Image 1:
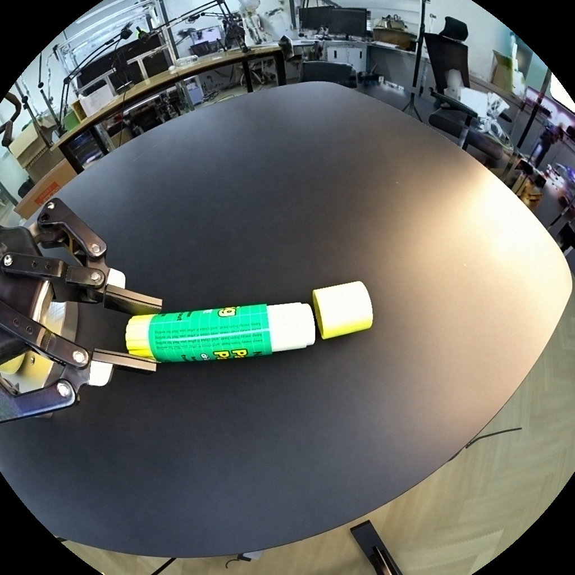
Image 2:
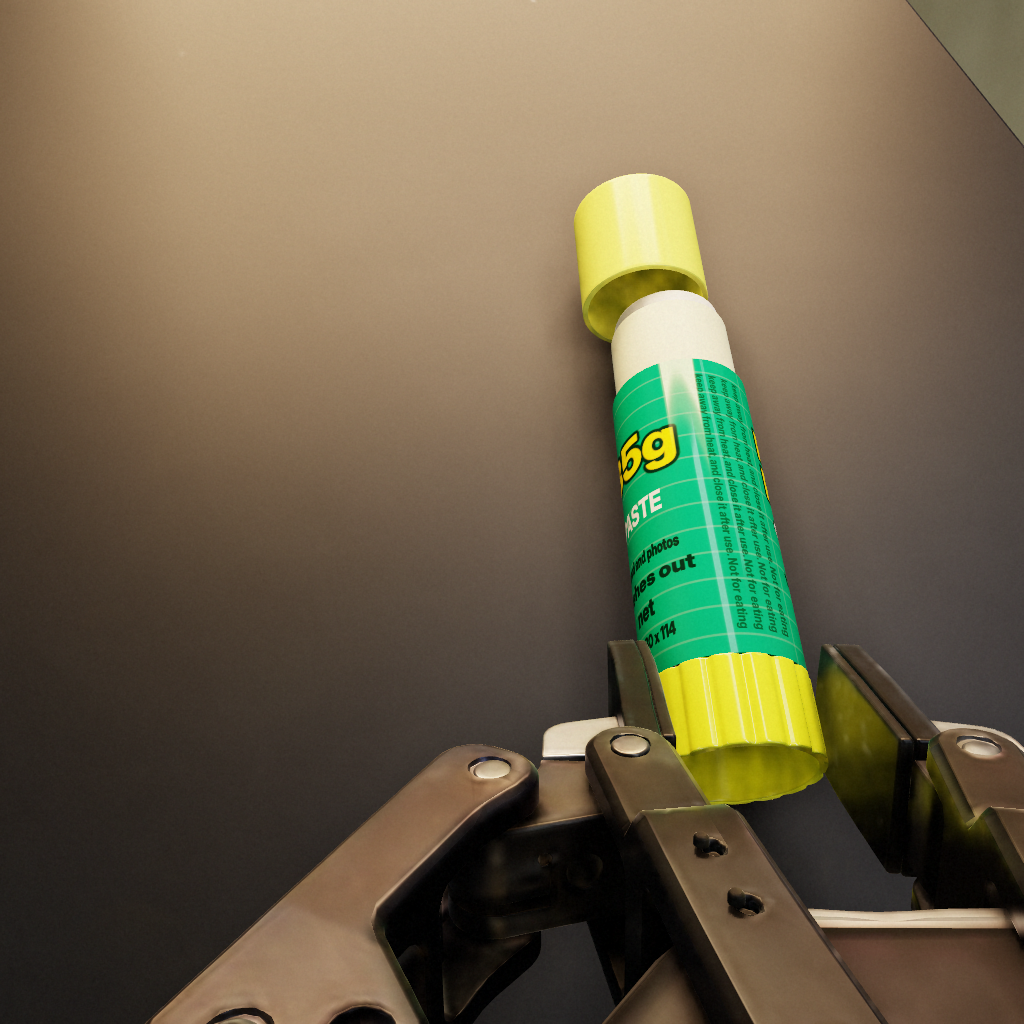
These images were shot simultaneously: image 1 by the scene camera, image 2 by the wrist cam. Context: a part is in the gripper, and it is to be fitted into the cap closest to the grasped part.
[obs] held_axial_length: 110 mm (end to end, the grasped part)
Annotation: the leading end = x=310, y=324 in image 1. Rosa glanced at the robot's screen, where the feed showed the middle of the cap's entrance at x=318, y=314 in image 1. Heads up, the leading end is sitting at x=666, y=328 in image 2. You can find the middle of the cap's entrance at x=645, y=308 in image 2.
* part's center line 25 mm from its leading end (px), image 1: x=268, y=329
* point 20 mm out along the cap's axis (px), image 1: x=285, y=321
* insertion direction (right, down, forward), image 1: [0.98, -0.20, 0.00]
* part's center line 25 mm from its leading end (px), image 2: x=678, y=406
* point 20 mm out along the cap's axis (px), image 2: x=655, y=376
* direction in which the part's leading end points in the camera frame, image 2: [-0.02, -0.81, 0.58]
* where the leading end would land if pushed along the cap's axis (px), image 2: x=662, y=309
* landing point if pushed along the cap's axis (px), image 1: x=319, y=322
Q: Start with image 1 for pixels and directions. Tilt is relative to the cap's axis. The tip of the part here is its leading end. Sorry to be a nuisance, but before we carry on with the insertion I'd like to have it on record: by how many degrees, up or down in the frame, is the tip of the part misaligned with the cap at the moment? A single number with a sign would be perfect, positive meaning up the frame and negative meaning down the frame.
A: -4°
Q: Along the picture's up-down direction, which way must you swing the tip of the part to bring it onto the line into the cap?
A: Upward
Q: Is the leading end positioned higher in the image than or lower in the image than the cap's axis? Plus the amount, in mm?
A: 4.4 mm lower
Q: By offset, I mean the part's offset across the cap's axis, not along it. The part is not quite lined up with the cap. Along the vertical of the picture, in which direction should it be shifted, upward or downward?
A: Upward
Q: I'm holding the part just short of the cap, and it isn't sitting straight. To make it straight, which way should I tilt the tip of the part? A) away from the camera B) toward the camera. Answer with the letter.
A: B
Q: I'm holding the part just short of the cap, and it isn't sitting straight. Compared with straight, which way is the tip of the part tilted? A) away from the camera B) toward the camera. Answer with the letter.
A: A
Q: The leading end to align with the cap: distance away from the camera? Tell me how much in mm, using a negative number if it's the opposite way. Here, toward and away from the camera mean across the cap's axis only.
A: +0.8
